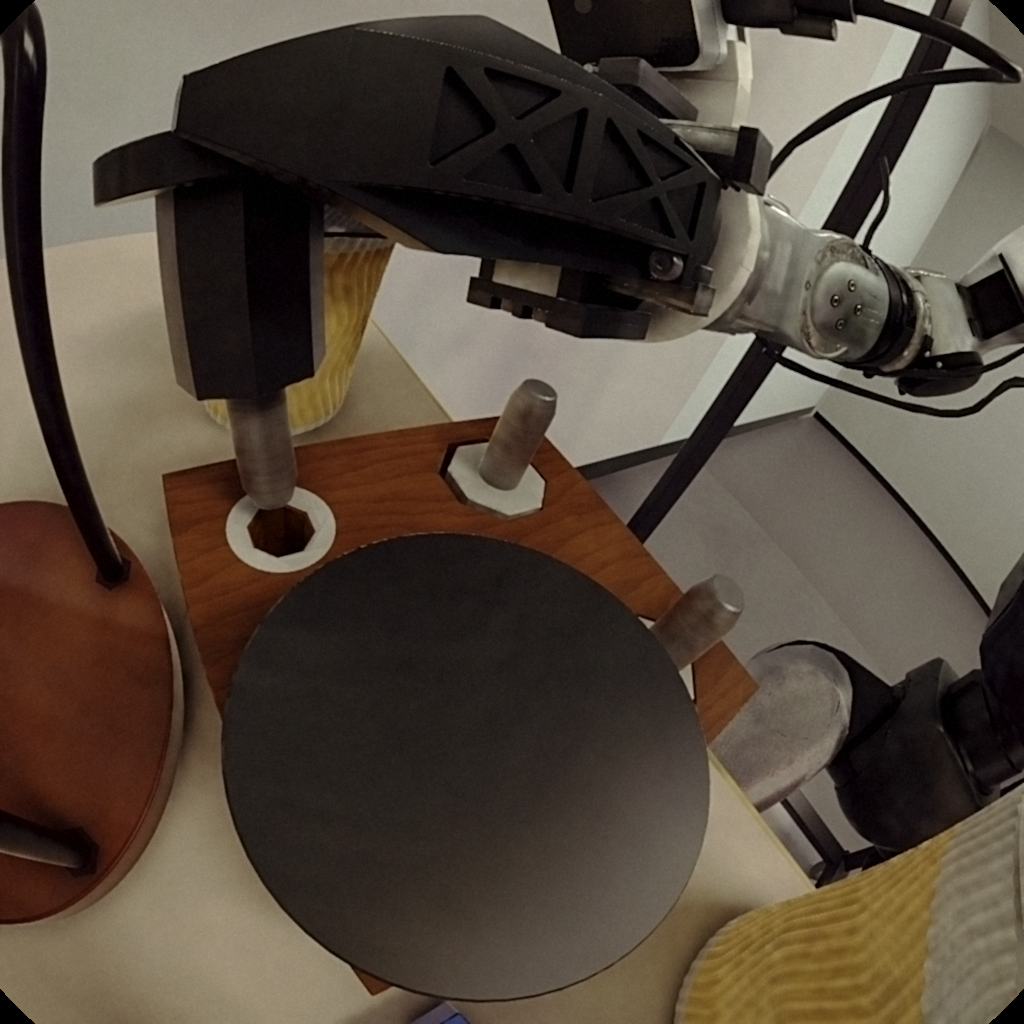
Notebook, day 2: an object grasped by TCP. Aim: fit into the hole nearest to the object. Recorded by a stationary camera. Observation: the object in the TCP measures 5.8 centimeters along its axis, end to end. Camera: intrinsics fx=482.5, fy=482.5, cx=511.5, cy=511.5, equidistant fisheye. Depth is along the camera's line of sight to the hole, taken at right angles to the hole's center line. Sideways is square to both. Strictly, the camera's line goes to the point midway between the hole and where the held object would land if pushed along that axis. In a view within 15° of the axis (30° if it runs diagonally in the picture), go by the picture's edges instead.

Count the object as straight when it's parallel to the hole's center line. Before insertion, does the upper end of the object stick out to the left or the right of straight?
left
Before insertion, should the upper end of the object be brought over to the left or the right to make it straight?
right
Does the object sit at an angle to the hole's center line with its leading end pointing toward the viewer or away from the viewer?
toward
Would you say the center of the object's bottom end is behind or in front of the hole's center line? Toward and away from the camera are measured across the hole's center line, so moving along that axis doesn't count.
behind
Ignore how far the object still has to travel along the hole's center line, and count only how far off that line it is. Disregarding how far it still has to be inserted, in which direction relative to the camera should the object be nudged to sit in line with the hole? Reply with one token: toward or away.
toward
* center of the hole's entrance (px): x=280, y=525
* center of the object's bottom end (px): x=273, y=498
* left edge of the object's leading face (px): x=251, y=501
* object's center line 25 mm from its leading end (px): x=251, y=362
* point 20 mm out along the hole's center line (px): x=280, y=438
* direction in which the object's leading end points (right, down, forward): [-0.12, 0.79, 0.61]
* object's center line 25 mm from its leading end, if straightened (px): x=275, y=376
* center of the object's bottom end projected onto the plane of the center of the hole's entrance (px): x=274, y=512
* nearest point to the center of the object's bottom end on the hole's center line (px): x=280, y=511
